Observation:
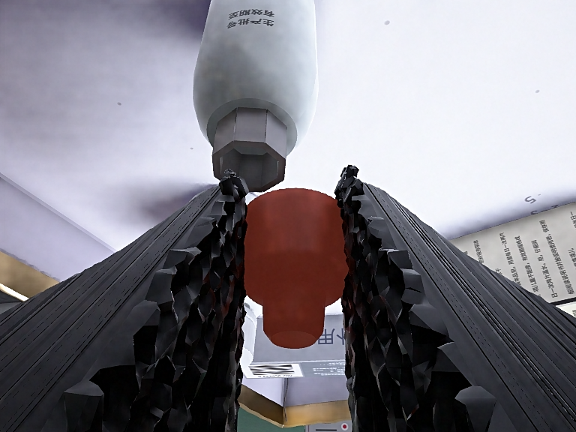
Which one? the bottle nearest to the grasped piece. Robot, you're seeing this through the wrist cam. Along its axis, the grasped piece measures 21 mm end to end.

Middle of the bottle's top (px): [248, 168]
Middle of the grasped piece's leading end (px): [295, 223]
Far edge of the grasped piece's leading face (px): [290, 253]
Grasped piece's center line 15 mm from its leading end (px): [293, 302]
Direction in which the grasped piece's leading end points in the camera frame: [0.02, -0.79, 0.61]
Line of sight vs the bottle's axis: 46°
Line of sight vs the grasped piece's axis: 53°
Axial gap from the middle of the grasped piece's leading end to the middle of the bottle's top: 11 mm
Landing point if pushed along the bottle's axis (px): [296, 175]
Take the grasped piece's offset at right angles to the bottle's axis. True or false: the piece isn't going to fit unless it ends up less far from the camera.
True
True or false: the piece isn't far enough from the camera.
False
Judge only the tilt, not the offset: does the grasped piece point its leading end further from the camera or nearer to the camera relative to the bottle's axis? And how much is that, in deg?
1° nearer
